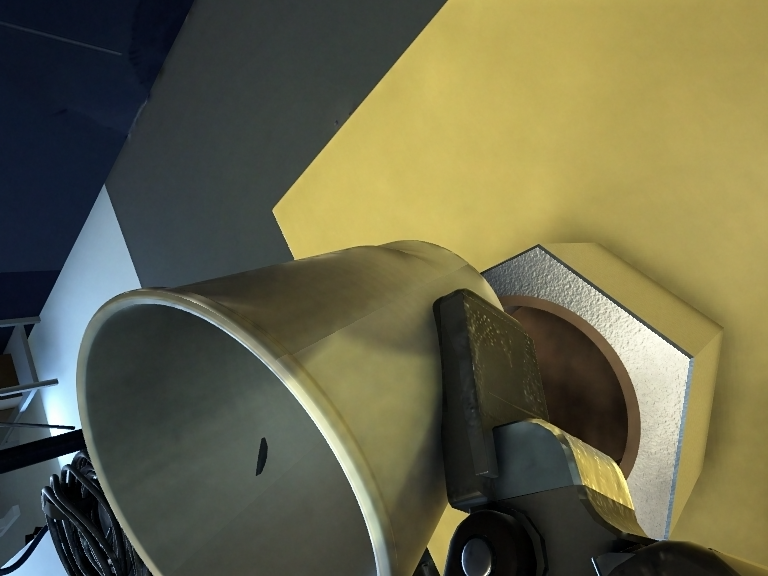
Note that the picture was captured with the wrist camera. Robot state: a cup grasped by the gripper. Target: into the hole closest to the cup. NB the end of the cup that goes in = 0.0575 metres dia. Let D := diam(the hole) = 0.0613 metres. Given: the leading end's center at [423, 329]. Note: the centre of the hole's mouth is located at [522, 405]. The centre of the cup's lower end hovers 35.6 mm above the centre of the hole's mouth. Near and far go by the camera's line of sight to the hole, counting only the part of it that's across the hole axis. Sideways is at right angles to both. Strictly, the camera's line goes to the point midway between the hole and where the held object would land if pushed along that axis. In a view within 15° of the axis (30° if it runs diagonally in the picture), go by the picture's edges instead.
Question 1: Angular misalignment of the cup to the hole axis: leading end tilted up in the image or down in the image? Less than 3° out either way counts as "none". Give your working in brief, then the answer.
Leading end at [423, 329]
50 mm back along its center line: [299, 427]
If it were straight, that would be at [268, 366]
The difference has a component of 67.9 px down in the image
At about 5.42 px/mm, that's 67.9 / 5.42 = 12.5 mm
Its back end leans asin(12.5 / 50) = 14° that way, so its leading end points up in the image
Answer: up

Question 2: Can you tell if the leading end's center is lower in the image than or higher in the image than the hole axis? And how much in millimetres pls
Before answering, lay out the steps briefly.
Leading end at [423, 329], hole at [522, 405]
Gap along the axis ≈ 35.6 mm
Pushed straight in, it lands at [489, 314]
Its miss has a component of 97.0 px up in the image
Scale that way ≈ 3.3 px/mm
Offset = 97.0 / 3.3 = 29.4 mm
Answer: higher, 29.4 mm

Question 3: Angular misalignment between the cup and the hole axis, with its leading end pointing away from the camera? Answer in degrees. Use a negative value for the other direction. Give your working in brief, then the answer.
If it were straight, the cup would be seen about 37° from end-on
It's seen about 35° from end-on
Its back end leans 37 - 35 = 2° toward the camera, so its leading end points away from the camera
Answer: 2
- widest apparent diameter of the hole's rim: 213 px
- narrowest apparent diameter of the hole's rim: 174 px
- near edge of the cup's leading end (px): [499, 291]
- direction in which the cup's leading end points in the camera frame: [0.52, -0.29, 0.81]
